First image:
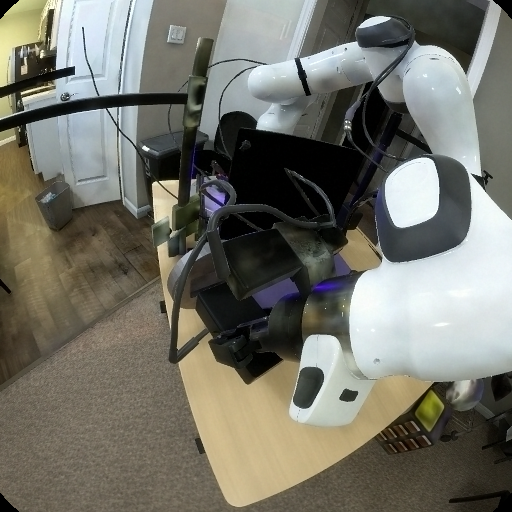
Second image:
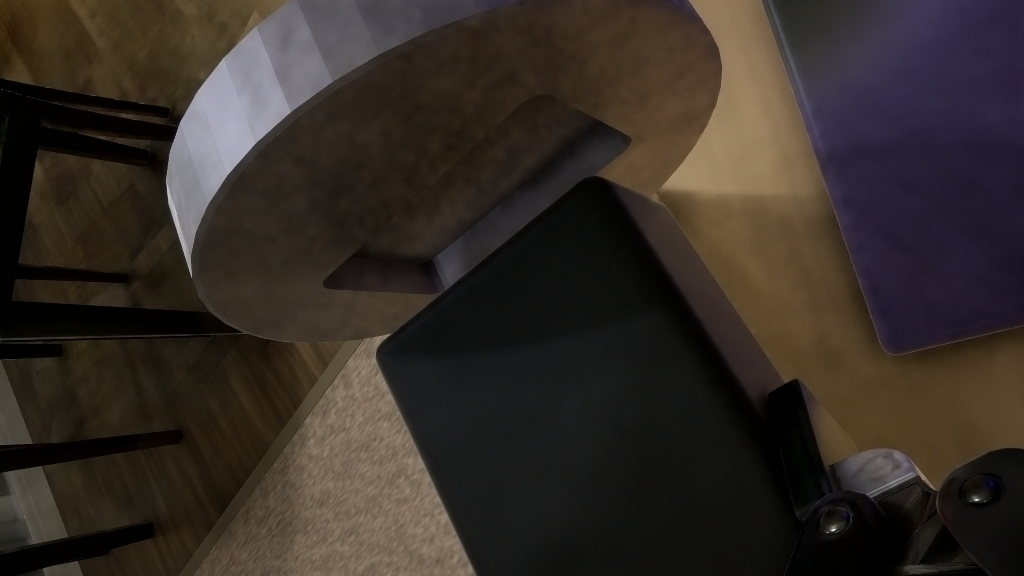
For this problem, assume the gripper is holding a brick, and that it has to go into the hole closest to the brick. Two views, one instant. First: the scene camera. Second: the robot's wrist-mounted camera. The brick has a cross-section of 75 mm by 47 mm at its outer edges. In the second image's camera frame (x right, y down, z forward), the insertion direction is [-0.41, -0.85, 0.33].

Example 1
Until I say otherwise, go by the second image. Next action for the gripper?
Swing the brick's back end 3.1° left, pivoting on its leading end. Roll it 2.6° counterclockwise, as seen from its back end. Shift the brick 2 mm left and 8 mm toward the camera. Then guide it straight in.
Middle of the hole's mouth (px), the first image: (212, 281)
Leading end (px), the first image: (215, 292)
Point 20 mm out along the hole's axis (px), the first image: (218, 291)
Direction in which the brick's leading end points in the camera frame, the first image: [-0.59, -0.68, 0.45]
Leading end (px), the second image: (516, 270)
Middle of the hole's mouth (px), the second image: (478, 213)
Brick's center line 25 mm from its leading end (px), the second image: (563, 354)
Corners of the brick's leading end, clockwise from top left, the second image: (368, 347), (587, 167), (657, 198), (467, 341)
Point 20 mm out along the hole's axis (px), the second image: (510, 279)
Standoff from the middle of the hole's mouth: 16 mm
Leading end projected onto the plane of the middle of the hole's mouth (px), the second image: (491, 220)
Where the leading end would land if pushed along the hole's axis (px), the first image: (210, 285)
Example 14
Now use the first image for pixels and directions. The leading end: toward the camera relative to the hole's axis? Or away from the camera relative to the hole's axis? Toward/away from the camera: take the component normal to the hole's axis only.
Away
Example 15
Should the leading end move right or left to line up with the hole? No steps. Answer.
Right
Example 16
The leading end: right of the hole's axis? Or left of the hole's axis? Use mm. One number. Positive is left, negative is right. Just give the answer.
+5
